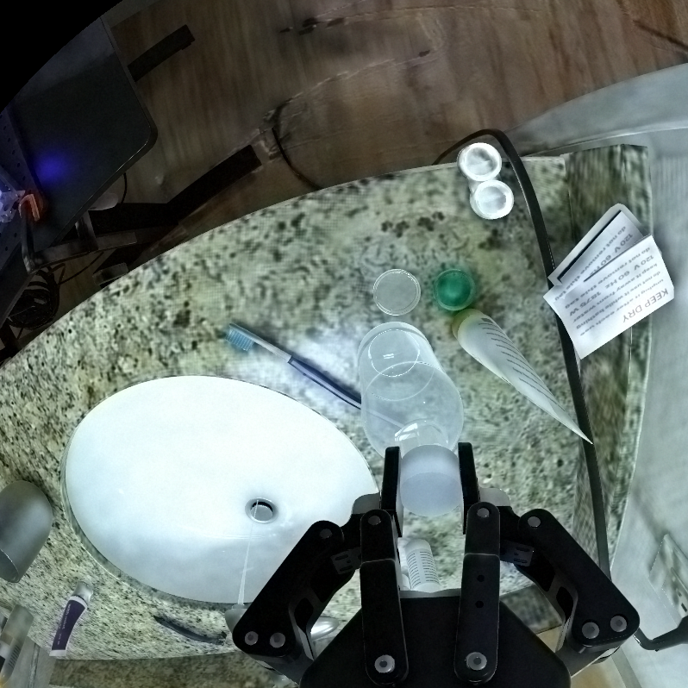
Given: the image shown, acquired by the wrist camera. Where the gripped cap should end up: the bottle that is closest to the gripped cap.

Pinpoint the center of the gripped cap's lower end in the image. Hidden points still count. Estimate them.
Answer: (430, 468)
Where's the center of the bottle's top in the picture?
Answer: (428, 463)
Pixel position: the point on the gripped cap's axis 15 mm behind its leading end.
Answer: (430, 490)
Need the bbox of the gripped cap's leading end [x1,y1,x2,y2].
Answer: [399, 444, 460, 490]
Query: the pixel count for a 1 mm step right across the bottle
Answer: 2.1
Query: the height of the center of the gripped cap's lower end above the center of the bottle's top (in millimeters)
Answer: 4 mm
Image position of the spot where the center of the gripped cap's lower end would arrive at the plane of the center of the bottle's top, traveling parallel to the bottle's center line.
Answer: (428, 463)
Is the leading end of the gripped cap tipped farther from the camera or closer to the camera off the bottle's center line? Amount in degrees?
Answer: closer, 2 degrees
